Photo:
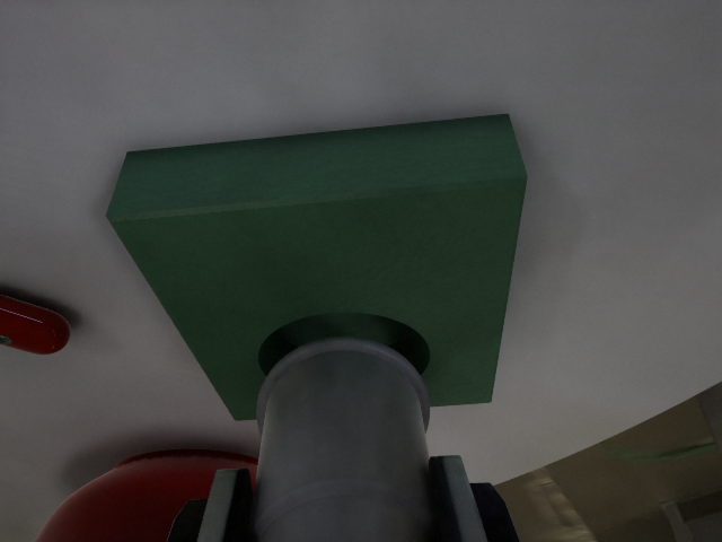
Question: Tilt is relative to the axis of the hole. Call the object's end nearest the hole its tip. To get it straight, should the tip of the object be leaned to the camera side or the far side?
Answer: Lean it 30.2° to the camera side.
